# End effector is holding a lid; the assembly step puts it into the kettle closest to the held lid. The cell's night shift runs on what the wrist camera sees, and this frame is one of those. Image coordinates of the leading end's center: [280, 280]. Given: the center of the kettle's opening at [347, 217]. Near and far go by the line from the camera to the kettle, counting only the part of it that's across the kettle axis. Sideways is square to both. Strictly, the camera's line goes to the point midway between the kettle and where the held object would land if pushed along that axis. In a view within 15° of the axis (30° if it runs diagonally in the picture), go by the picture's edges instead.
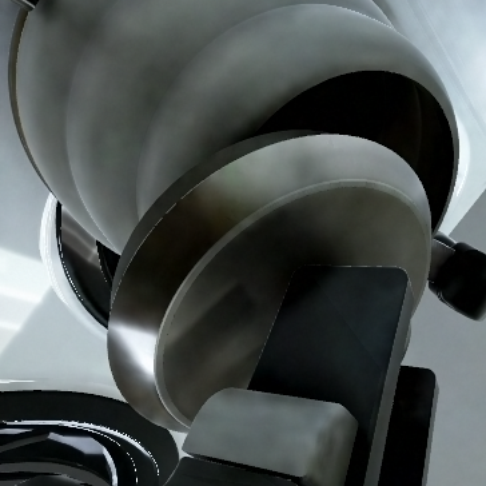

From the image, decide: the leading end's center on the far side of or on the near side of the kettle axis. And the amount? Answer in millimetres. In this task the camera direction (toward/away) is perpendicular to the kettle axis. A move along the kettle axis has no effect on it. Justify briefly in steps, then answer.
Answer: Leading end at [280, 280], kettle at [347, 217]
Gap along the axis ≈ 5.5 mm
Pushed straight in, it lands at [270, 268]
Its miss has a component of 20.9 px to the near side
Scale that way ≈ 2.6 px/mm
Offset = 20.9 / 2.6 = 8.0 mm
Answer: 8.0 mm to the near side

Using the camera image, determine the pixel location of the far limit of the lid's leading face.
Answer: [348, 331]

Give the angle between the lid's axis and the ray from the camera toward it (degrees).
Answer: 46

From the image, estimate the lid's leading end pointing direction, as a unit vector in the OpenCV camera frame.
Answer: [-0.55, -0.50, 0.66]

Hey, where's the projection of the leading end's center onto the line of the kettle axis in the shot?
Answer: [359, 227]

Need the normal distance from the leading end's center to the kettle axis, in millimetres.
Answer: 25.7
